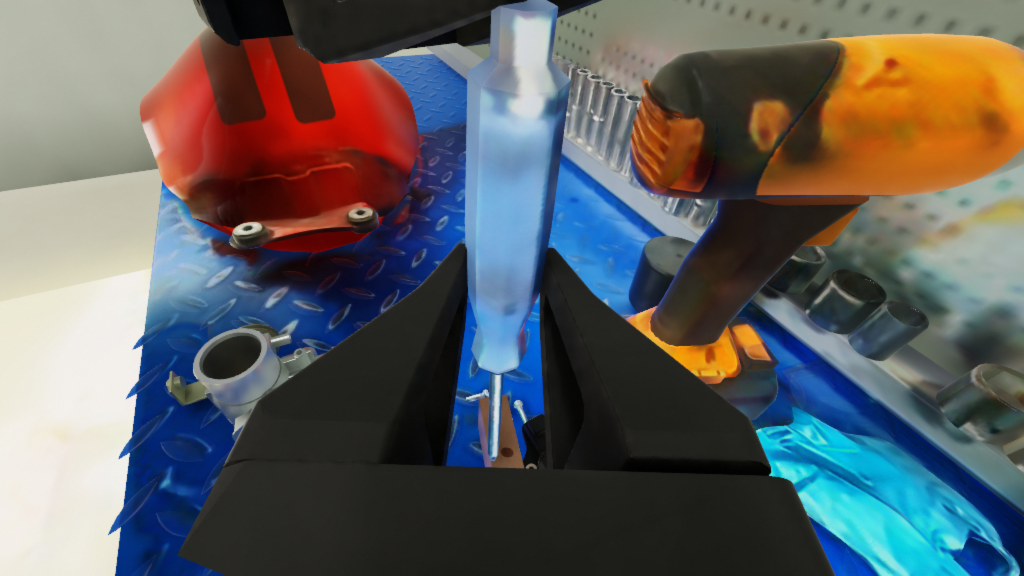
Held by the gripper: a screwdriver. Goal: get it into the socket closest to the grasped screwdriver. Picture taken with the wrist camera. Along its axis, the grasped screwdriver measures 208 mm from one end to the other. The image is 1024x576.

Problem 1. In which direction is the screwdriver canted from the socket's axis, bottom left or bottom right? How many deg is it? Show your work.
Bottom at [492, 459]
50 mm back along its center line: [496, 415]
If it were straight, that would be at [496, 415]
The difference has a component of 0.6 px left
At about 2.17 px/mm, that's 0.6 / 2.17 = 0.3 mm
Its top leans asin(0.3 / 50) = 0° that way
So: 0°

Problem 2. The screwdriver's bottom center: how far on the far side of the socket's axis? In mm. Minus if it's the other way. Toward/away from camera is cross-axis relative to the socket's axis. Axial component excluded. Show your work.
Bottom at [492, 459], socket at [507, 452]
Gap along the axis ≈ 0.1 mm
Pushed straight in, it lands at [492, 459]
Its miss has a component of 8.8 px to the near side
Scale that way ≈ 1.81 px/mm
Offset = 8.8 / 1.81 = 4.9 mm
So: -4.9

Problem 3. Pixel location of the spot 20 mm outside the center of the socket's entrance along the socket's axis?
[509, 436]
